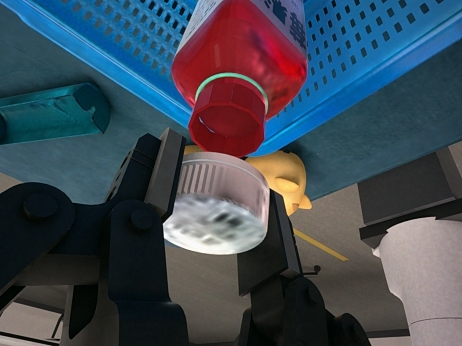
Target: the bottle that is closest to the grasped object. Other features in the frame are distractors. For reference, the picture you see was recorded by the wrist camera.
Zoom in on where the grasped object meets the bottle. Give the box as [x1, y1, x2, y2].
[80, 40, 320, 280]
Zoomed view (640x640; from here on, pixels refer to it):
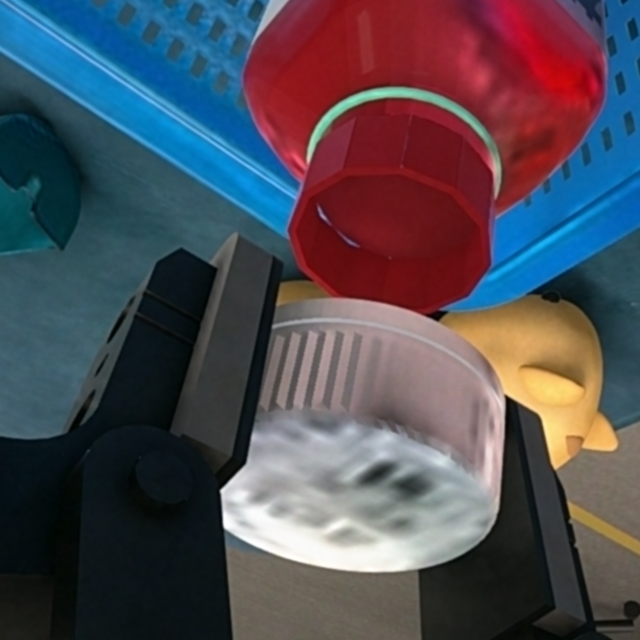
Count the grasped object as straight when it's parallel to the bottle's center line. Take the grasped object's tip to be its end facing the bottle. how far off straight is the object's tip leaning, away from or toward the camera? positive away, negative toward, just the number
+2°
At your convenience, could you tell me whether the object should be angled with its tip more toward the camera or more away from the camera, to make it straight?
Toward
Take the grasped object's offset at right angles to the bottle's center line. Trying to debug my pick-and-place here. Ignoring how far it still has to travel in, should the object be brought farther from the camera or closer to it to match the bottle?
Farther
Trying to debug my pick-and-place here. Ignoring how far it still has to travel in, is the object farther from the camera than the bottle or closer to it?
Closer
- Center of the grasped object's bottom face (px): [358, 399]
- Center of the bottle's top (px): [389, 247]
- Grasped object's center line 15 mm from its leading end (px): [341, 495]
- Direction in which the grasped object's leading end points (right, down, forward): [0.11, -0.77, 0.63]
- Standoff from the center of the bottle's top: 33.1 mm
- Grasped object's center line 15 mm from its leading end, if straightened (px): [339, 496]
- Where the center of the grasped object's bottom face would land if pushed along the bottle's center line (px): [389, 233]
